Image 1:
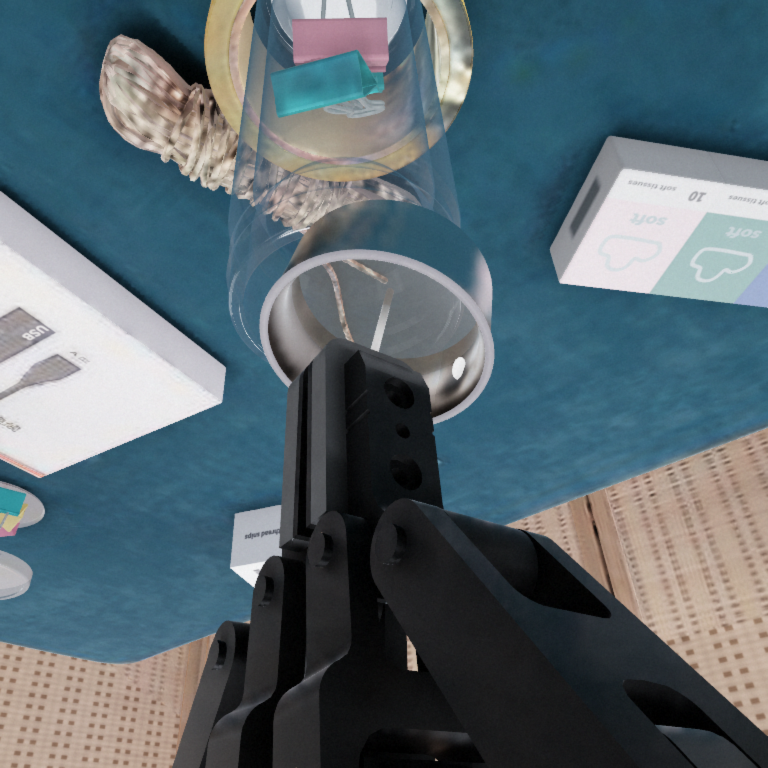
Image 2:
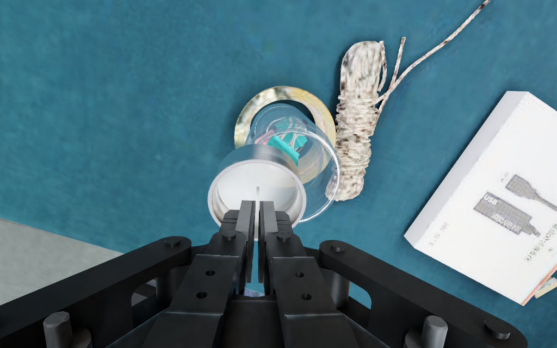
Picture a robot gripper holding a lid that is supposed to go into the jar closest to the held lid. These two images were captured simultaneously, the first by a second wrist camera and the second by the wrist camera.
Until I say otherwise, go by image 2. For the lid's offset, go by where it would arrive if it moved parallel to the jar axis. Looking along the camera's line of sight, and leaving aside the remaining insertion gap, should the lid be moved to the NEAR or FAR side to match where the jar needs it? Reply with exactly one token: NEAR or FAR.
FAR

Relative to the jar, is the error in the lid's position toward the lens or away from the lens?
Toward the lens

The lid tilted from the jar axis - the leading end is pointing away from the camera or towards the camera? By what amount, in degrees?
14° towards

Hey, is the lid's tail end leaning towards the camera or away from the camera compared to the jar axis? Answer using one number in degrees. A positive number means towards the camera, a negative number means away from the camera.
-14
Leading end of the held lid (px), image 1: (390, 289)
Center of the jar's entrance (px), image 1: (347, 313)
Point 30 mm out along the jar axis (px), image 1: (350, 407)
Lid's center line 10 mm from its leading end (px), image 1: (383, 316)
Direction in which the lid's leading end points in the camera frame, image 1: [0.17, -0.70, 0.69]
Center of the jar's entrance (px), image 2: (291, 178)
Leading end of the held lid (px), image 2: (258, 181)
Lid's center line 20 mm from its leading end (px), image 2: (257, 201)
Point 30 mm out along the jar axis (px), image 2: (295, 195)
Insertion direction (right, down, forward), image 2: [-0.03, -0.27, 0.96]
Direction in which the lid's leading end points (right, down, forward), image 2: [-0.04, -0.50, 0.86]
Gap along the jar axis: 0.8 cm
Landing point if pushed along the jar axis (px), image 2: (258, 177)
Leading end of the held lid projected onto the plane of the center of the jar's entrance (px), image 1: (388, 265)

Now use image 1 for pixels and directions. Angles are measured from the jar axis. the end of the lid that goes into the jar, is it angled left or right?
right
